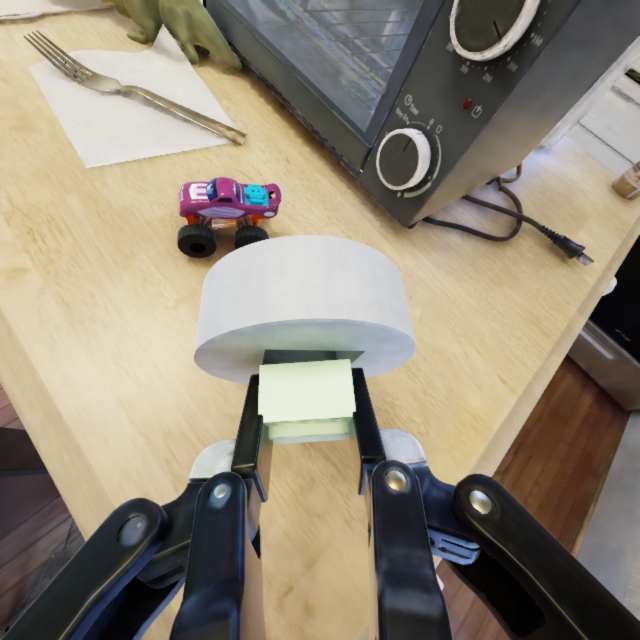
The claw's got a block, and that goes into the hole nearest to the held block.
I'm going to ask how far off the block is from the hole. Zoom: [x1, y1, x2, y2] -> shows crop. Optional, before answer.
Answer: [250, 300, 450, 500]
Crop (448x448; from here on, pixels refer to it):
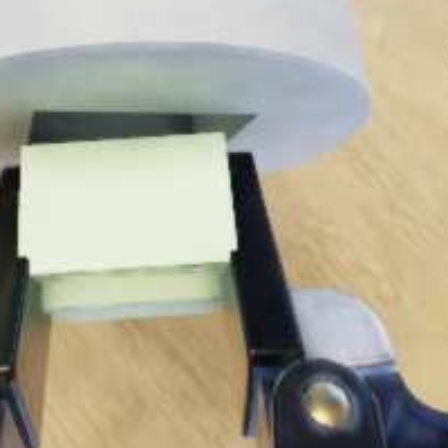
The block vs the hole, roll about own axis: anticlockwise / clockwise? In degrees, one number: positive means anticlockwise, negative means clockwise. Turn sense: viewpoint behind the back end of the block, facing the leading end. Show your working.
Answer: Across its leading end, its midline runs from [40, 172] to [218, 160]
Matched to the hole, that would run from [38, 166] to [214, 167]
So it's rolled about 14° anticlockwise
=> +14
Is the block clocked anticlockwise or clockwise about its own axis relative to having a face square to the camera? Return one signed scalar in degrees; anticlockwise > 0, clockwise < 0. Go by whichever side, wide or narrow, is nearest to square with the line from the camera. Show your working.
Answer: Across its leading end, its midline runs from [40, 172] to [218, 160]
Square to the camera, that would run from [39, 171] to [218, 162]
So it's rolled about 3° anticlockwise
=> +3
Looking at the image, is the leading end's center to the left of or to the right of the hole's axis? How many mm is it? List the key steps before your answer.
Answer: Leading end at [129, 166], hole at [129, 145]
Gap along the axis ≈ 4.8 mm
Pushed straight in, it lands at [128, 140]
Its miss has a component of 0.9 px to the left
Scale that way ≈ 5.47 px/mm
Offset = 0.9 / 5.47 = 0.2 mm
=> Left, 0.2 mm
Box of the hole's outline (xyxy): [23, 110, 259, 170]
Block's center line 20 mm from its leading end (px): [134, 286]
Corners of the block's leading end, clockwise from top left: [20, 145], [224, 131], [213, 183], [55, 194]
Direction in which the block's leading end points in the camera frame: [-0.06, -0.89, 0.45]
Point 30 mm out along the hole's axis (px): [137, 321]
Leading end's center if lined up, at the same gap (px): [130, 171]
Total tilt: 2°
